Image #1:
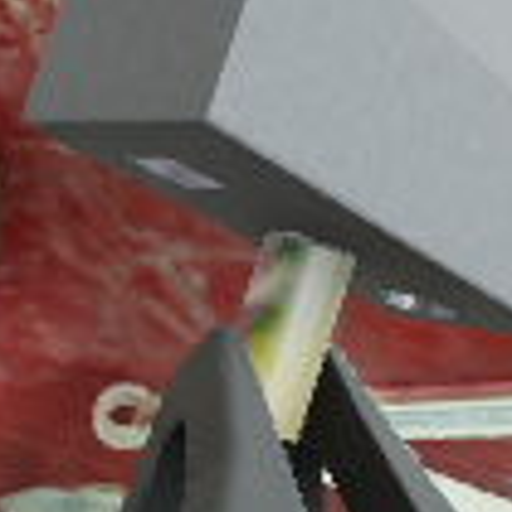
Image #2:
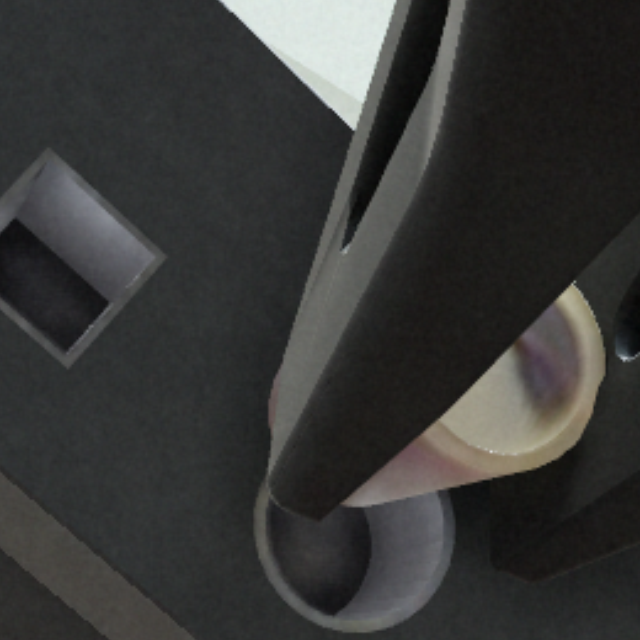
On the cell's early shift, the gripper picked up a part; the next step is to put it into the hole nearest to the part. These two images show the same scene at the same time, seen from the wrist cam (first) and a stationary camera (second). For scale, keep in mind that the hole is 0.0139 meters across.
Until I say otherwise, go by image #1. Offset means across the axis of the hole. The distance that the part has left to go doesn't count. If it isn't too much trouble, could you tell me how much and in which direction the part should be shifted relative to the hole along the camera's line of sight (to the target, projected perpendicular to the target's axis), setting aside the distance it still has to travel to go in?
7.8 mm away from the camera
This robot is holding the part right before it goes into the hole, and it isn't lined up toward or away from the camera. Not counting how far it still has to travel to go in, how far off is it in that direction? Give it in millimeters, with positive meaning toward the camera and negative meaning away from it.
+7.8 mm
